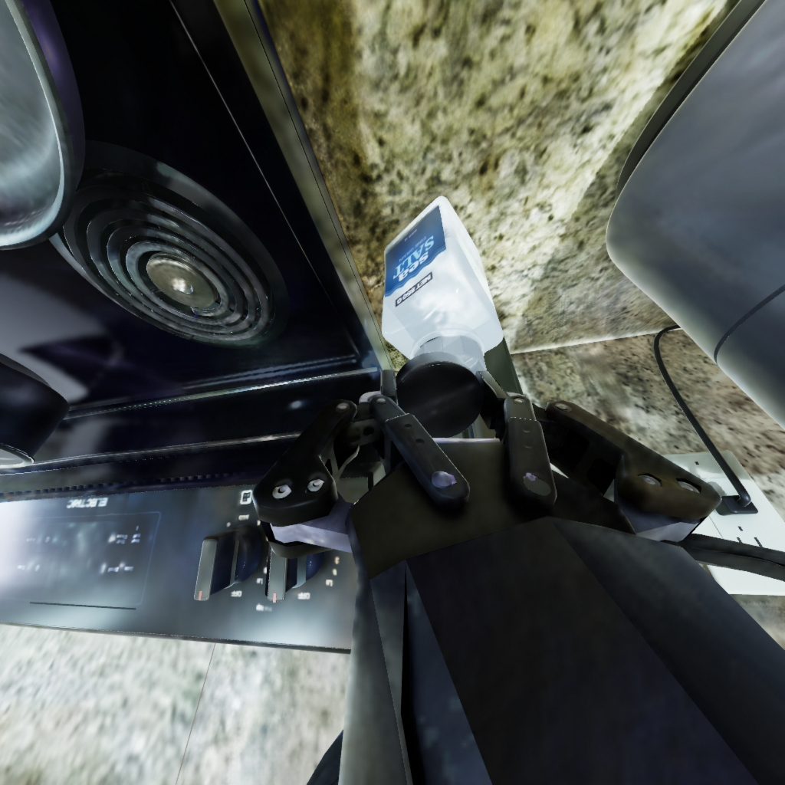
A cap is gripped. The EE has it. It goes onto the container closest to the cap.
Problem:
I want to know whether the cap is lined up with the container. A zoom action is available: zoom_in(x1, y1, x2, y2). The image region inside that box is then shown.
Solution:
zoom_in(320, 320, 500, 500)
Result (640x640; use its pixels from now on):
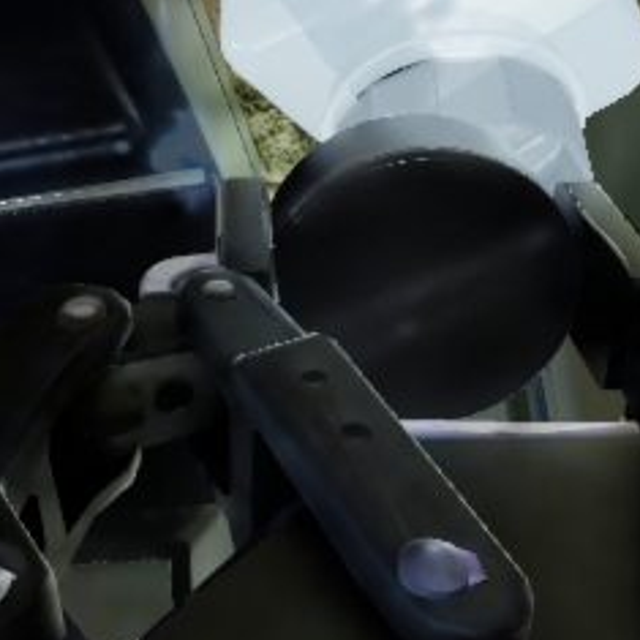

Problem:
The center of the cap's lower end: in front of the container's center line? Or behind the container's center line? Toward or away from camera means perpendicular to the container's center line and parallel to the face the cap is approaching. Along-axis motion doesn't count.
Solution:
in front

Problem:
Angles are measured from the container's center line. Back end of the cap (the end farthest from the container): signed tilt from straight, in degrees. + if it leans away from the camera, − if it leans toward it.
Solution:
-27°

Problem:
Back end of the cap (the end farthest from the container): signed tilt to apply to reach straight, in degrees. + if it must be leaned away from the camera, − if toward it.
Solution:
27°
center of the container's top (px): (461, 202)
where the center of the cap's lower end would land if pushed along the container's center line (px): (398, 196)
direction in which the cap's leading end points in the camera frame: [-0.01, -0.50, 0.87]
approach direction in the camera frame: [0.00, -0.84, 0.54]
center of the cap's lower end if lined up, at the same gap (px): (470, 257)
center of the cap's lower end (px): (404, 251)

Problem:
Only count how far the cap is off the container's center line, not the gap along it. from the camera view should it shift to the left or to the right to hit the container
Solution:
to the right

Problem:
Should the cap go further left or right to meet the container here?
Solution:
right

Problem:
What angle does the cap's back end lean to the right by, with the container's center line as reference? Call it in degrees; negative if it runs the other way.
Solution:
7

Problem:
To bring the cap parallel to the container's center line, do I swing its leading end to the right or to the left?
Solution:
right
